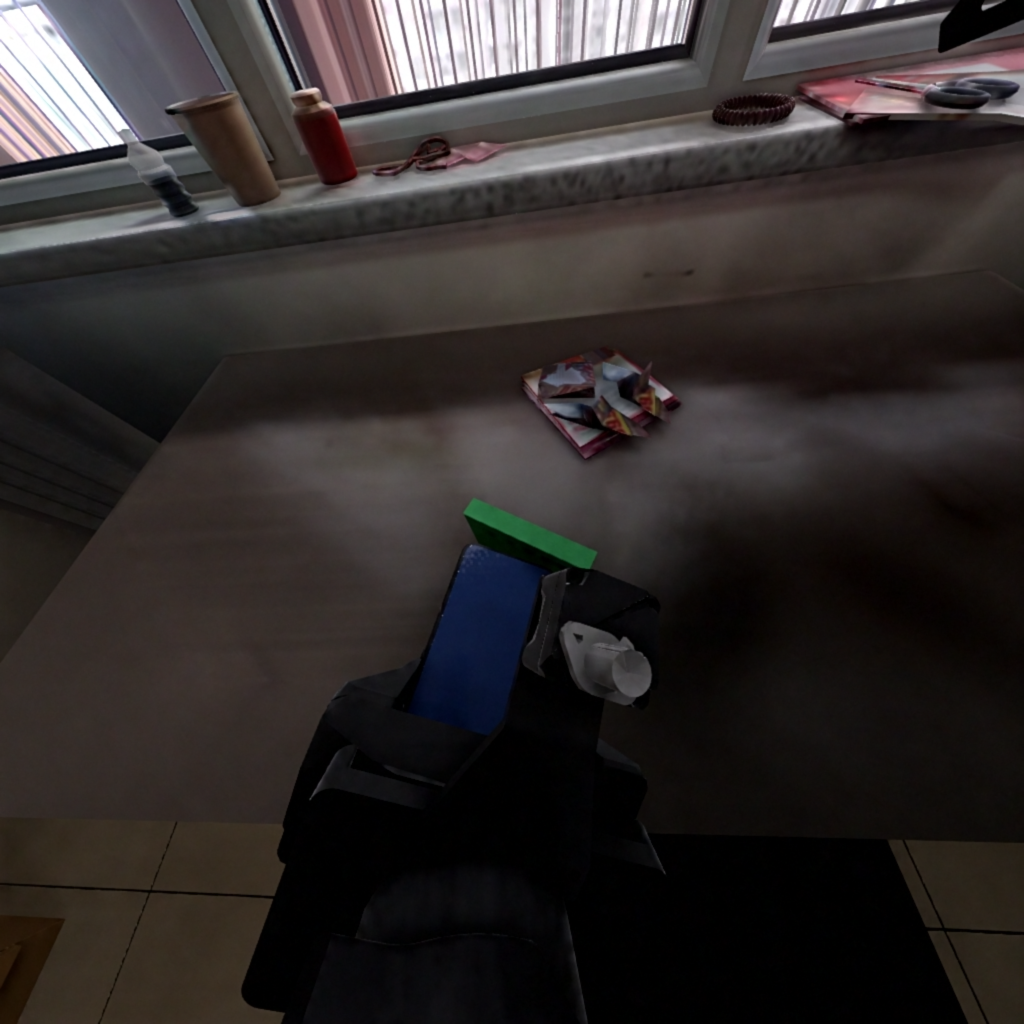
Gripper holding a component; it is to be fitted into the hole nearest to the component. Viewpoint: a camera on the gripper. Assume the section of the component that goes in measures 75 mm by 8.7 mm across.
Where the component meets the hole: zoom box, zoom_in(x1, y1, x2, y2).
zoom_in(350, 440, 710, 800)
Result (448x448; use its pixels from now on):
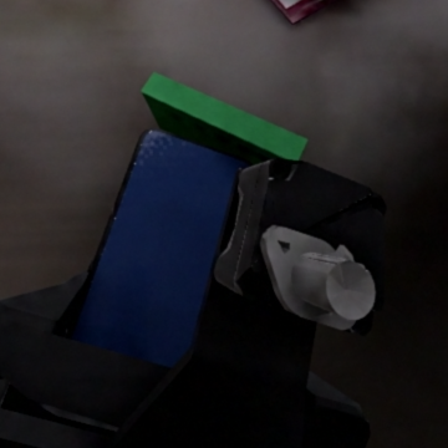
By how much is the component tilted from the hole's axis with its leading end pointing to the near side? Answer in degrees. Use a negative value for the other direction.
-10
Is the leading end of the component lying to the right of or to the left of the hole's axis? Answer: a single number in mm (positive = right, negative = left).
-4.4
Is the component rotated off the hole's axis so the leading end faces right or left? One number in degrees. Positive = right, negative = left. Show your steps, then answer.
Leading end at (202, 144)
50 mm back along its center line: (179, 226)
If it were straight, that would be at (159, 219)
The difference has a component of 21.0 px right
At about 1.82 px/mm, that's 21.0 / 1.82 = 11.5 mm
Its rear end leans asin(11.5 / 50) = 13° that way, so its leading end points left
Final answer: -13
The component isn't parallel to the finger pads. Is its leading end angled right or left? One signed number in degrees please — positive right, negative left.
0
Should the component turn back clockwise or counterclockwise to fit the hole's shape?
counterclockwise
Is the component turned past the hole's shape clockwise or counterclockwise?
clockwise
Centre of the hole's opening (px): (215, 135)
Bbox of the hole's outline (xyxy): [164, 109, 271, 163]
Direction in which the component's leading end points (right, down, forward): [0.24, -0.81, 0.54]
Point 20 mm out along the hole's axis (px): (200, 162)
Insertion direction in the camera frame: [0.48, -0.79, 0.38]
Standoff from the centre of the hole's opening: 11.8 mm
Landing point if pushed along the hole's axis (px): (211, 129)
